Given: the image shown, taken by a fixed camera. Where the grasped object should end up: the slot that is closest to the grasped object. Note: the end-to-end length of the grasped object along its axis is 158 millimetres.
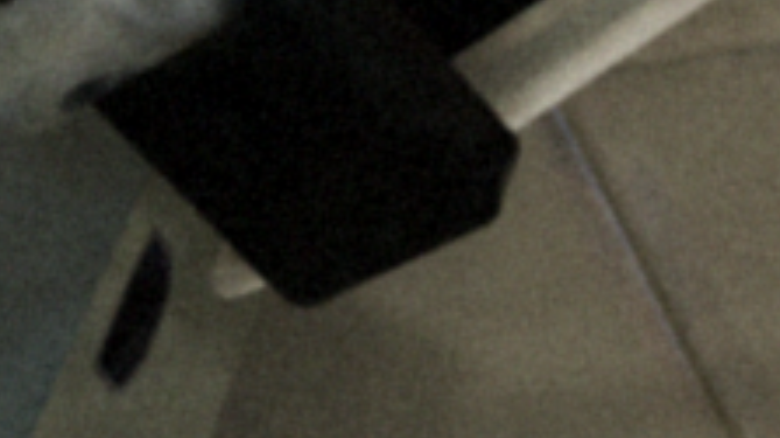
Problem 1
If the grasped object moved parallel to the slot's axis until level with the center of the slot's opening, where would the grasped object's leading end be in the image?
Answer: (190, 286)

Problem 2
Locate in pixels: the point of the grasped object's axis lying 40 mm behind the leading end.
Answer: (555, 43)

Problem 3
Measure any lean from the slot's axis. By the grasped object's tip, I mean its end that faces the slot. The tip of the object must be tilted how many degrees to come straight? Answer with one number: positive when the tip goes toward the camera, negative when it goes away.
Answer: +8.1°

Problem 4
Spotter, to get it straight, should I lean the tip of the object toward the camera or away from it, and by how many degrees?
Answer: Toward the camera, 8.1°

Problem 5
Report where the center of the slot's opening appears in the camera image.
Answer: (139, 314)

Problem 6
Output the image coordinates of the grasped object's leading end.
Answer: (216, 277)

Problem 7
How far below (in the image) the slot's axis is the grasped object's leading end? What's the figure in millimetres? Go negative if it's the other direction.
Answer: -0.9

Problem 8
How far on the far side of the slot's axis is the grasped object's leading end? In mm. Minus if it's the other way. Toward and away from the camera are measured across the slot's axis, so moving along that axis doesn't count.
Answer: 8.0

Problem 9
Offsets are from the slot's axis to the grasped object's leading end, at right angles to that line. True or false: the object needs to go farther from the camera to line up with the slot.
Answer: False

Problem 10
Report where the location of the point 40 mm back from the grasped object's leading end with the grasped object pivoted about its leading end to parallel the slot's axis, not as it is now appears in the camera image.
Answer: (641, 135)

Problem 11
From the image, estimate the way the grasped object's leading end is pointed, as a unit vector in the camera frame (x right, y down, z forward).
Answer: [-0.55, 0.50, 0.67]

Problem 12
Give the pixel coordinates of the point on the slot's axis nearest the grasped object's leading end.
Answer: (165, 306)

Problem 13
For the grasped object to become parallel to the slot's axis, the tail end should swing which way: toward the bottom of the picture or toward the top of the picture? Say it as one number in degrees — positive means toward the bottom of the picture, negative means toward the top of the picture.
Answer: 11.8

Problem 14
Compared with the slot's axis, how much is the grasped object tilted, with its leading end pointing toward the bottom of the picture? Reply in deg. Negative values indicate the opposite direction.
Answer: 11.8
